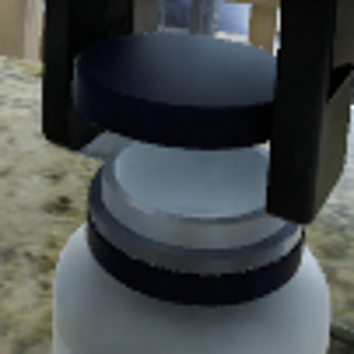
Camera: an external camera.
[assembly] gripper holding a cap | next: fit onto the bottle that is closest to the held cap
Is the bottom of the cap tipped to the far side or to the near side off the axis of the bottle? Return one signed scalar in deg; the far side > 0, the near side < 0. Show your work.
If it were straight, the cap would be seen about 66° from end-on
It's seen about 68° from end-on
Its tail end leans 68 - 66 = 2° to the far side, so its bottom points to the near side
Answer: -2

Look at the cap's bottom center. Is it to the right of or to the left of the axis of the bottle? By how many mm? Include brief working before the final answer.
Bottom at (184, 100), bottle at (196, 170)
Gap along the axis ≈ 13.0 mm
Pushed straight on, it lands at (181, 168)
Its miss has a component of 15.8 px left
Scale that way ≈ 5.72 px/mm
Offset = 15.8 / 5.72 = 2.8 mm
Answer: 2.8 mm left

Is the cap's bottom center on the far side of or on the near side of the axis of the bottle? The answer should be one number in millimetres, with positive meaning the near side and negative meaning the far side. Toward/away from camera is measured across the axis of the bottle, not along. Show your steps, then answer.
Bottom at (184, 100), bottle at (196, 170)
Gap along the axis ≈ 13.0 mm
Pushed straight on, it lands at (181, 168)
Its miss has a component of 0.4 px to the far side
Scale that way ≈ 2.86 px/mm
Offset = 0.4 / 2.86 = 0.1 mm
Answer: -0.1

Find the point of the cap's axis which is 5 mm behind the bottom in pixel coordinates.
(186, 72)

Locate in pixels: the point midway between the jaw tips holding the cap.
(188, 161)

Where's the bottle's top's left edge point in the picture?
(102, 162)

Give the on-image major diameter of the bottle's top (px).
191

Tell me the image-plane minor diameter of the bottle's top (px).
96

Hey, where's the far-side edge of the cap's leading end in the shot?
(187, 63)

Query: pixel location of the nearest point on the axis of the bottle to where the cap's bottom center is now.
(201, 102)

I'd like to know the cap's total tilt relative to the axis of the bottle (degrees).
2
